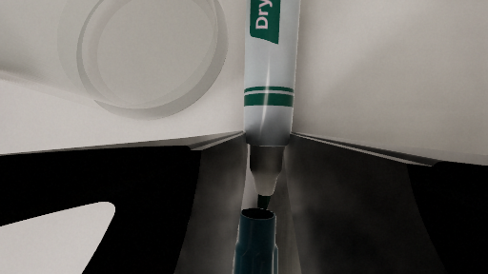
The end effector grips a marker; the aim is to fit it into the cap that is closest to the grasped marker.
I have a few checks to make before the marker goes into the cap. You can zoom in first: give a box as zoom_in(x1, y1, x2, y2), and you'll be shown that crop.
zoom_in(190, 110, 340, 260)
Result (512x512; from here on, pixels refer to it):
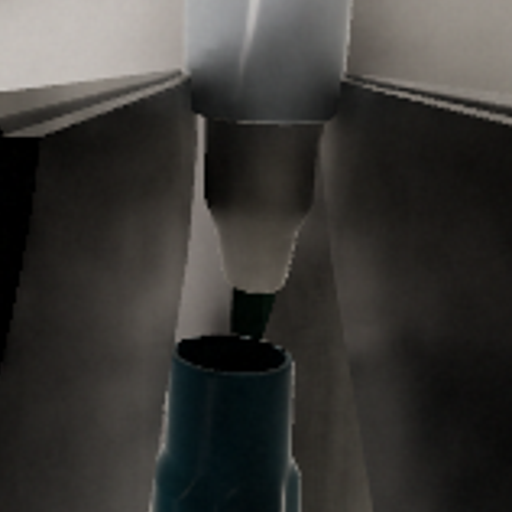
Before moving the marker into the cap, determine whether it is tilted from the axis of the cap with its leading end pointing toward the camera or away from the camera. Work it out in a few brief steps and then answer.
If it were straight, the marker would be seen about 75° from end-on
It's seen about 63° from end-on
Its back end leans 75 - 63 = 12° toward the camera, so its leading end points away from the camera
So: away
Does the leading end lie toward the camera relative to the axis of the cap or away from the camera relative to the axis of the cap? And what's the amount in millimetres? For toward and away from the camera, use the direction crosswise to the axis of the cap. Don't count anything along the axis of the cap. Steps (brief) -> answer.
Leading end at (250, 330), cap at (230, 352)
Gap along the axis ≈ 3.6 mm
Pushed straight in, it lands at (249, 365)
Its miss has a component of 11.2 px toward the camera
Scale that way ≈ 3.07 px/mm
Offset = 11.2 / 3.07 = 3.6 mm
So: 3.6 mm toward
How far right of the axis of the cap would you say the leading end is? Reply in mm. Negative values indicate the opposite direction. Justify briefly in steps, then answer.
Leading end at (250, 330), cap at (230, 352)
Gap along the axis ≈ 3.6 mm
Pushed straight in, it lands at (249, 365)
Its miss has a component of 18.7 px right
Scale that way ≈ 9.19 px/mm
Offset = 18.7 / 9.19 = 2.0 mm
So: 2.0
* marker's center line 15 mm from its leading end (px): (256, 192)
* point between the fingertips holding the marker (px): (254, 107)
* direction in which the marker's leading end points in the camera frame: [-0.03, 1.00, 0.09]
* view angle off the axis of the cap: 73 degrees
